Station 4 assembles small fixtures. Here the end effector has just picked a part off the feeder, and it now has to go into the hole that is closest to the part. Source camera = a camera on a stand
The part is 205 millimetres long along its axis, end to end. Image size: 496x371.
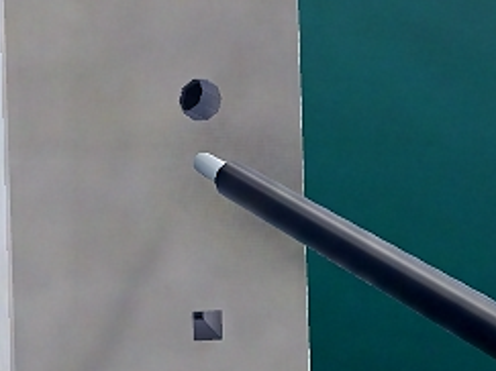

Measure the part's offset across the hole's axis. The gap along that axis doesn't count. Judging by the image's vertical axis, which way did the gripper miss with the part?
Down
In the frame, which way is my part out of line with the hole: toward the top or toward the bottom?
bottom
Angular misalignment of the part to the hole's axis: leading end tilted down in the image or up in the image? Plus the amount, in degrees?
up, 5 degrees
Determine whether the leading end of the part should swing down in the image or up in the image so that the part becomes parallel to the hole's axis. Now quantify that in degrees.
down, 5 degrees
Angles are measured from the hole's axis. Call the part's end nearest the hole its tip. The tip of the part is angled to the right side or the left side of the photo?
It is angled to the left side.
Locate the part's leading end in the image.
(202, 162)
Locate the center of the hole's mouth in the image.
(200, 99)
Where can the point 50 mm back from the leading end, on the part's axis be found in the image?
(381, 266)
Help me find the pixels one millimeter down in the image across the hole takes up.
8.9
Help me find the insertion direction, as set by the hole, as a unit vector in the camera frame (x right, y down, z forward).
[-0.10, 0.01, 1.00]
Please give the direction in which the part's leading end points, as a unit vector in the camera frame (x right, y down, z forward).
[-0.26, -0.07, 0.96]
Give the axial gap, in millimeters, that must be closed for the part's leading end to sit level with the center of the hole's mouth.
Unclear when looking along the axis: probably 0 to 19 mm. A side view would settle it.
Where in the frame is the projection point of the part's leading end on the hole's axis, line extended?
(204, 101)
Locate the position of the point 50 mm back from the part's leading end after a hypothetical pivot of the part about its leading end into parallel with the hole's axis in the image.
(295, 222)
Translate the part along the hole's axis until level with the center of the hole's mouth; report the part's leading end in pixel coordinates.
(199, 160)
